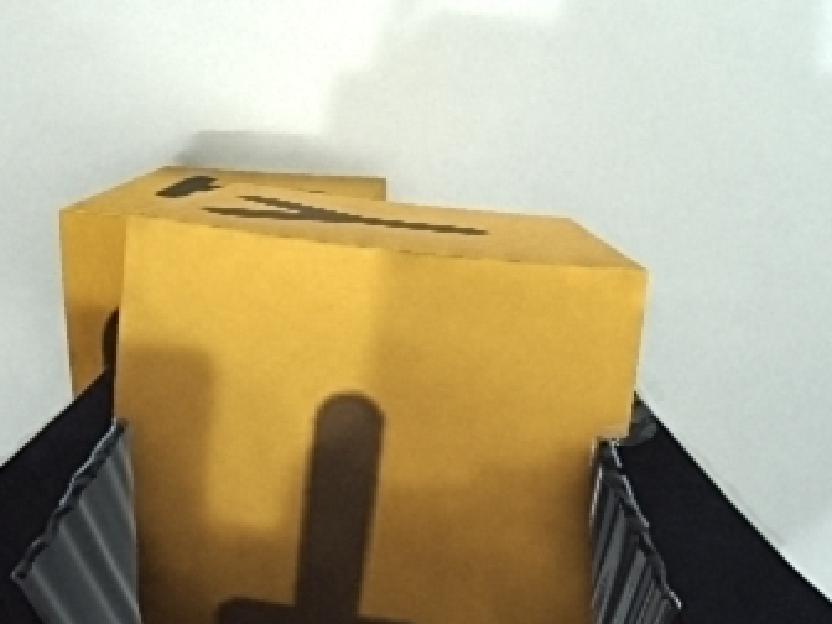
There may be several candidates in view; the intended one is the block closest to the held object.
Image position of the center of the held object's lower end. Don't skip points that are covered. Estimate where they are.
(386, 364)
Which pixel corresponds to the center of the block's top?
(197, 363)
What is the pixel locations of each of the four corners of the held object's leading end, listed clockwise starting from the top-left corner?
(236, 181), (571, 217), (533, 524), (211, 487)
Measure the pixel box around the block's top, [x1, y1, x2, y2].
[56, 207, 347, 506]
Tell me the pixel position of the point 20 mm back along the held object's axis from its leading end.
(378, 404)
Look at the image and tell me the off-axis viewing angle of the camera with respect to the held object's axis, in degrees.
16
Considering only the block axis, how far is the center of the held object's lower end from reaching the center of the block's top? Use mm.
9.8 mm
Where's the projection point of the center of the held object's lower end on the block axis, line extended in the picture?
(176, 385)
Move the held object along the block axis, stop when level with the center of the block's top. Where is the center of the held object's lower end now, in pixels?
(395, 341)
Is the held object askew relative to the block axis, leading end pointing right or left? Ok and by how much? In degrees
6° left
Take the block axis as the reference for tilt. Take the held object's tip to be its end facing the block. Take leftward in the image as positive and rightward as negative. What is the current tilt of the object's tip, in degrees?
6°
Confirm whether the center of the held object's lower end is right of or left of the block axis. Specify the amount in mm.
33.2 mm right
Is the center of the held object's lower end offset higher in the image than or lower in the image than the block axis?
Higher
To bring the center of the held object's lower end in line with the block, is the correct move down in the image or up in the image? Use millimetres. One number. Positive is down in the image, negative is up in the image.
6.8
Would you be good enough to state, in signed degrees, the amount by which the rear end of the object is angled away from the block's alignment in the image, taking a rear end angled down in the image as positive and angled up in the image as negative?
-7°
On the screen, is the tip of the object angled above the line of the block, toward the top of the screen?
No
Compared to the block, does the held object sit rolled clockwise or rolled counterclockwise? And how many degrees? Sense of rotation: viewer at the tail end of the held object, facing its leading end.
5° clockwise
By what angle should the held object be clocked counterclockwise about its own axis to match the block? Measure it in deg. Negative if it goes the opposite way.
5
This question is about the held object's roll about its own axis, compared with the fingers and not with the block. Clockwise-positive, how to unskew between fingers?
-6°
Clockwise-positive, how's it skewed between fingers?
+6°
